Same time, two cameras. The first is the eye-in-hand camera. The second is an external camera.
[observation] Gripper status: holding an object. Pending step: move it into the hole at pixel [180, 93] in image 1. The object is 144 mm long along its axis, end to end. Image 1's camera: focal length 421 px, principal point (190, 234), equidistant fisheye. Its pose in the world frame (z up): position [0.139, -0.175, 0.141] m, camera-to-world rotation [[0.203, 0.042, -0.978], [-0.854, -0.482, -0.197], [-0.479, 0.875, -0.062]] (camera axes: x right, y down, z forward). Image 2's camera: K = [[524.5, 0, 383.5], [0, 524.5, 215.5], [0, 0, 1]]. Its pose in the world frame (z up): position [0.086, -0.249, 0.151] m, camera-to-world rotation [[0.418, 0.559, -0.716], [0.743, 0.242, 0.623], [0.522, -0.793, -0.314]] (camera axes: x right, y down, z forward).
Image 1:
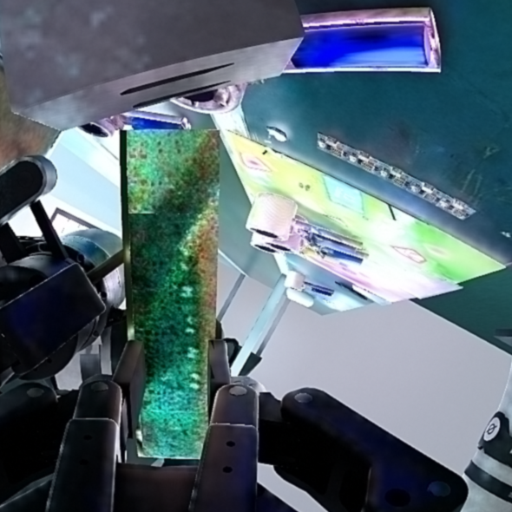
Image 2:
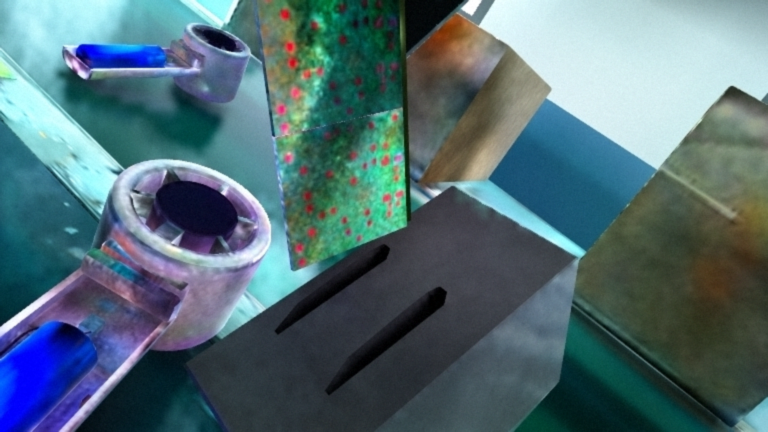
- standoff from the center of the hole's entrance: 11.4 mm
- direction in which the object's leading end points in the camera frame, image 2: [0.05, 0.91, 0.41]
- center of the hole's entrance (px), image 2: (333, 285)
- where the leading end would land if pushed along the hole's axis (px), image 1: (160, 97)
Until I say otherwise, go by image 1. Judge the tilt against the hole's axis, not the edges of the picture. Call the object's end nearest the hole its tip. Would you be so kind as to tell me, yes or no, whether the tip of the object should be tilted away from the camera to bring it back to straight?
Yes
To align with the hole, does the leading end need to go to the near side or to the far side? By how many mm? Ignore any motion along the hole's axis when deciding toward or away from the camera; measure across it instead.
far side, 2.6 mm
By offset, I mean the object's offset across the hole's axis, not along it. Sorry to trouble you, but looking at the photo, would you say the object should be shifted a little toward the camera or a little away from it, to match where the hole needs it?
away
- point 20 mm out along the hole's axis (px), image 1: (195, 149)
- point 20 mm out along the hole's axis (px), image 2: (315, 224)
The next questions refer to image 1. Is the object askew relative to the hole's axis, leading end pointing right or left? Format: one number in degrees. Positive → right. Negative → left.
14
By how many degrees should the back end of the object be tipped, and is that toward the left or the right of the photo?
14°, toward the right.
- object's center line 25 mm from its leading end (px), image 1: (169, 202)
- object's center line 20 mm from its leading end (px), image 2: (348, 157)
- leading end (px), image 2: (354, 242)
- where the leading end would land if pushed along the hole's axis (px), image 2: (362, 276)
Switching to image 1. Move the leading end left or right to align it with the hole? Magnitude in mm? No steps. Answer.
right, 6.8 mm
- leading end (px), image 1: (169, 129)
